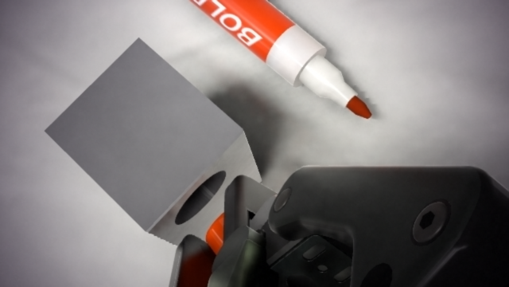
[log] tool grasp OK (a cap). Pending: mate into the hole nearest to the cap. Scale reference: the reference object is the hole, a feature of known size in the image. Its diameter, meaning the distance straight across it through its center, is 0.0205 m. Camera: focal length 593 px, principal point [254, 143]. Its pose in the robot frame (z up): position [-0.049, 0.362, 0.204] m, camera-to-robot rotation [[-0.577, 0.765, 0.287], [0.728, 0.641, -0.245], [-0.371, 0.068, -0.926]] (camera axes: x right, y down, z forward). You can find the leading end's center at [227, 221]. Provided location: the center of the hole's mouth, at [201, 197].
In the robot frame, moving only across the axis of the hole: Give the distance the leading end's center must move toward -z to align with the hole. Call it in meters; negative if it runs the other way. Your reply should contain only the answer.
-0.003

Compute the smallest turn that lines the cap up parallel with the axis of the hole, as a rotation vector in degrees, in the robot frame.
[-9, 0, 1]

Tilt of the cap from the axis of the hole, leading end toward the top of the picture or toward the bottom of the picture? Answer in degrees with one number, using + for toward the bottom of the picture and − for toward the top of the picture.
-5

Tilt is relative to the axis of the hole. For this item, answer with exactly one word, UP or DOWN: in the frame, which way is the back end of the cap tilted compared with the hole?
DOWN

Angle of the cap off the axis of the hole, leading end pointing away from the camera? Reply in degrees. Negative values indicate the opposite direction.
8

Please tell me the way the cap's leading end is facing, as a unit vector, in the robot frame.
[-0.01, -0.99, -0.16]
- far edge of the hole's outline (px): [207, 203]
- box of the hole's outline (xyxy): [175, 170, 226, 224]
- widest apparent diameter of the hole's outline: 72 px
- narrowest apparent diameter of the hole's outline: 18 px
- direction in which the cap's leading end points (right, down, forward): [-0.65, -0.65, 0.39]
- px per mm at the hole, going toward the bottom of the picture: 3.5
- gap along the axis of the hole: 0.010 m
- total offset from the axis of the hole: 0.003 m
